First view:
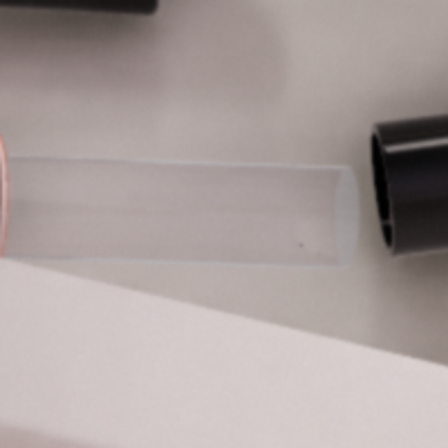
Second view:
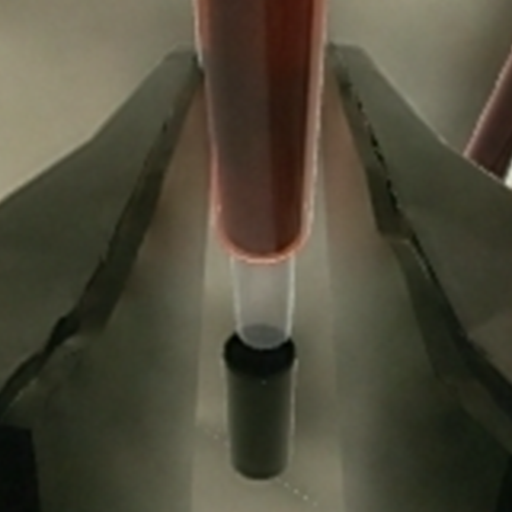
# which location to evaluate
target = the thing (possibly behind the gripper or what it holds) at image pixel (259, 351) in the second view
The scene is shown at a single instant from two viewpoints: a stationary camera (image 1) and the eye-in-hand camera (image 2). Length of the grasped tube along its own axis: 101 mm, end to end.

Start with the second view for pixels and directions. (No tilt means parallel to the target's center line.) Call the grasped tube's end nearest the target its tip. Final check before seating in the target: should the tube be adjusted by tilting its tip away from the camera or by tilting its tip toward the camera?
It should be adjusted by tilting its tip 13° toward the camera.
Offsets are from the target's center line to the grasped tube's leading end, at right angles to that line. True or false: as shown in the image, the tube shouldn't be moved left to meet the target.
False
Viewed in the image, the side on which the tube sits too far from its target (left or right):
Right
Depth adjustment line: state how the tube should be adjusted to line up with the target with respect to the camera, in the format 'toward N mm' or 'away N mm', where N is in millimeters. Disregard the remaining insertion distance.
toward 4 mm
